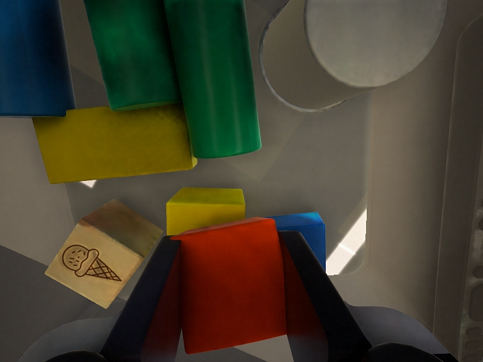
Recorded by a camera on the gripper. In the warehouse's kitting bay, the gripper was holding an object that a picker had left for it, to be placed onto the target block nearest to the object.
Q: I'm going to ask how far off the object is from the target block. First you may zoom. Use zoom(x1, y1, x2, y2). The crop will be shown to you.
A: zoom(110, 112, 360, 362)
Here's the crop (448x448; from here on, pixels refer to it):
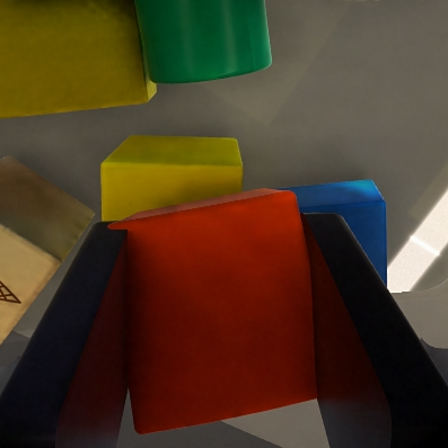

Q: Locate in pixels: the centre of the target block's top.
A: (170, 229)

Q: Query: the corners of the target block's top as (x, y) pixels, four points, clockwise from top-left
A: (98, 162), (243, 167), (237, 291), (101, 288)

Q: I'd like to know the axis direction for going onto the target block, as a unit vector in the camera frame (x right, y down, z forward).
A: [-0.04, -0.21, 0.98]

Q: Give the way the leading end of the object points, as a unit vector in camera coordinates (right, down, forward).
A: [-0.03, 0.15, 0.99]

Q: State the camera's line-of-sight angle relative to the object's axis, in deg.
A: 10 deg

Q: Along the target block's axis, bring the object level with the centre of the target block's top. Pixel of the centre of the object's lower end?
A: (214, 254)

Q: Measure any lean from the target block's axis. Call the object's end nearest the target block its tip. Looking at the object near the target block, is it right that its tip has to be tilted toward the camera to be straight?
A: Yes

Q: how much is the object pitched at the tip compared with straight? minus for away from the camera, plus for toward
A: -21°

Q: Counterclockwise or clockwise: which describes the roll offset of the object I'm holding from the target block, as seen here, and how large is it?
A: Counterclockwise, 12°.

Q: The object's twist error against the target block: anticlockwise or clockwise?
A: The twist error is anticlockwise.

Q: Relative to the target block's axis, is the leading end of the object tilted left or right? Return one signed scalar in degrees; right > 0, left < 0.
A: 3

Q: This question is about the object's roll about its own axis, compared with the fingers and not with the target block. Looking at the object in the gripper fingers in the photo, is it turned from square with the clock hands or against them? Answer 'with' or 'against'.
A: against

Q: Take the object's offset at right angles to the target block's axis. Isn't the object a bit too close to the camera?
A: No

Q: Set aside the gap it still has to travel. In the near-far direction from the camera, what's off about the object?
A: It's too far from the camera.
